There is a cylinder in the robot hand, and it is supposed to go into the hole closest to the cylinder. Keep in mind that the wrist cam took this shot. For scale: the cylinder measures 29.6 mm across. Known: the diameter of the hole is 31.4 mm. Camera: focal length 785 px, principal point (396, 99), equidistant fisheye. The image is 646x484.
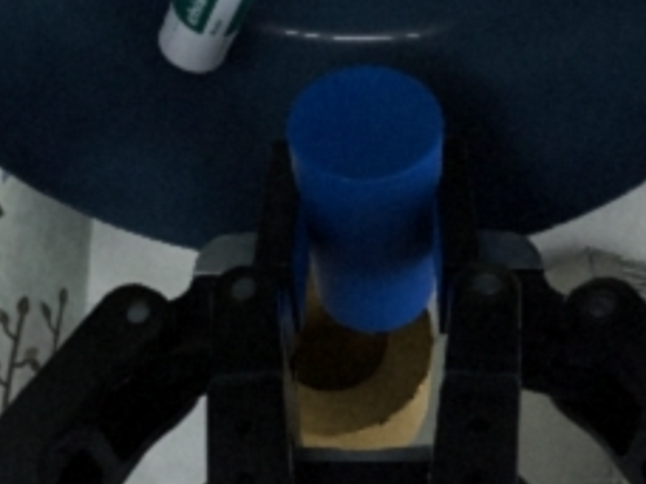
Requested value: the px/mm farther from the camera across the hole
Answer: 3.3

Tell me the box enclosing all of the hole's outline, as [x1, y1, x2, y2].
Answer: [275, 288, 387, 391]

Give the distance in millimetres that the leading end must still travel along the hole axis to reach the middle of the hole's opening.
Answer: 28 mm

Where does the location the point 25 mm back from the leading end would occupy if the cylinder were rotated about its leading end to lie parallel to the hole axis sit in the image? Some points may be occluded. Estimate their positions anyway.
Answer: (371, 231)

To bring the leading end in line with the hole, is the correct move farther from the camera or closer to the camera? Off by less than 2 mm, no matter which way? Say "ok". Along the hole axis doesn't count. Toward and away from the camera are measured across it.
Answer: closer

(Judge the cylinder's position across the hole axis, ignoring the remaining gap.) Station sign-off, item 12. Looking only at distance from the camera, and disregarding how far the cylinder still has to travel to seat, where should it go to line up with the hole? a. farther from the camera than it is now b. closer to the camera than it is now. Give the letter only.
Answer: b

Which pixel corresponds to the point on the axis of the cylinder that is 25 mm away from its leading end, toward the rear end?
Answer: (371, 224)

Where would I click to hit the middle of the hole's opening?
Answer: (331, 338)

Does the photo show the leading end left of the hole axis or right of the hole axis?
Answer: right

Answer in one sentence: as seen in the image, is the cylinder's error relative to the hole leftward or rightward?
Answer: Its error is rightward.

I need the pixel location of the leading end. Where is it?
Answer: (374, 280)

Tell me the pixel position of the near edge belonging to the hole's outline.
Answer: (337, 391)

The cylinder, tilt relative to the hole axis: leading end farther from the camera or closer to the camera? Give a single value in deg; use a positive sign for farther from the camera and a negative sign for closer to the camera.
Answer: -4

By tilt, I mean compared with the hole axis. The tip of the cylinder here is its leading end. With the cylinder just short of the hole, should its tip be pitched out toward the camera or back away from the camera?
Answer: Back away from the camera

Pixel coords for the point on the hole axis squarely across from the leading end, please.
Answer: (322, 297)

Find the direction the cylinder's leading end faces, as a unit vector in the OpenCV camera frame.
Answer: [0.01, 0.68, 0.73]

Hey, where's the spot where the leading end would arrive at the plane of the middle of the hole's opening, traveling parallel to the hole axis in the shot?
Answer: (377, 322)

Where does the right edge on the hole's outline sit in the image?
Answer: (387, 331)

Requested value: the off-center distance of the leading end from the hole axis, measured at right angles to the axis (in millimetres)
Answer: 14
